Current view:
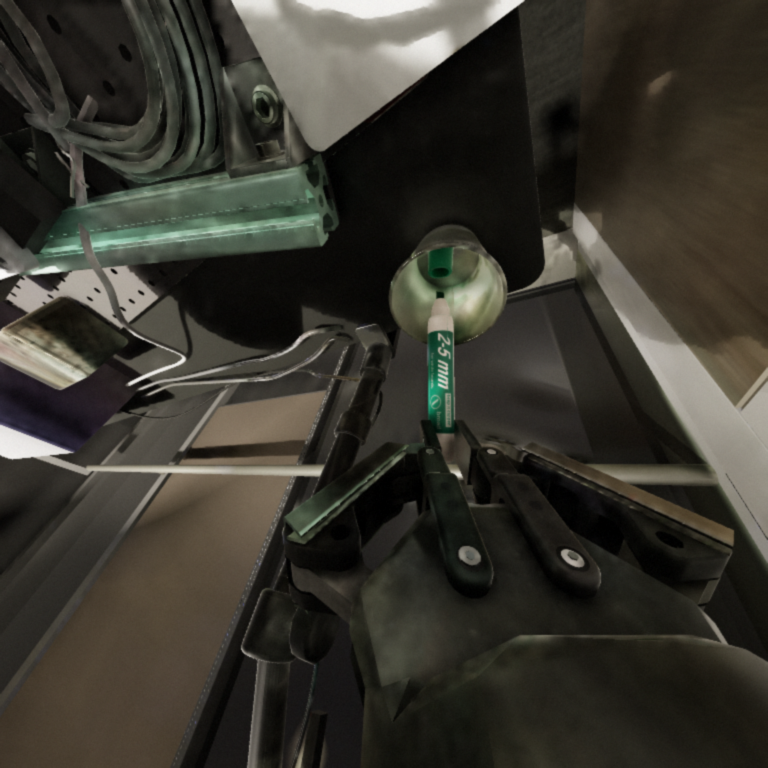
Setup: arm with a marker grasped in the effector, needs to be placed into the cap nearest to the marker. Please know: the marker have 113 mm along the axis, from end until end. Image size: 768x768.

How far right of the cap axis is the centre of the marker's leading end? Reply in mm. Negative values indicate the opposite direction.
-0.2
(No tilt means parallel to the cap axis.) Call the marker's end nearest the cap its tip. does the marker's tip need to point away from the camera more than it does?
no
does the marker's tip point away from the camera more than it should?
yes
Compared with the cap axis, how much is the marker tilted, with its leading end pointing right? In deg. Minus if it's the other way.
-1
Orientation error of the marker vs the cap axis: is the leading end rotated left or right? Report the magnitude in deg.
left, 1°
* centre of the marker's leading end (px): [439, 291]
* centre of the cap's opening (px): [439, 272]
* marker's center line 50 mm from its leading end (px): [439, 362]
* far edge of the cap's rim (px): [439, 277]
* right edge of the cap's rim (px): [449, 271]
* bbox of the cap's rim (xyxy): [430, 267, 449, 277]
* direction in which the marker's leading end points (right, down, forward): [0.02, -0.99, 0.14]
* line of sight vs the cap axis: 61°
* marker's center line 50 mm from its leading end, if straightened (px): [438, 363]
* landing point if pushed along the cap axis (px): [439, 272]
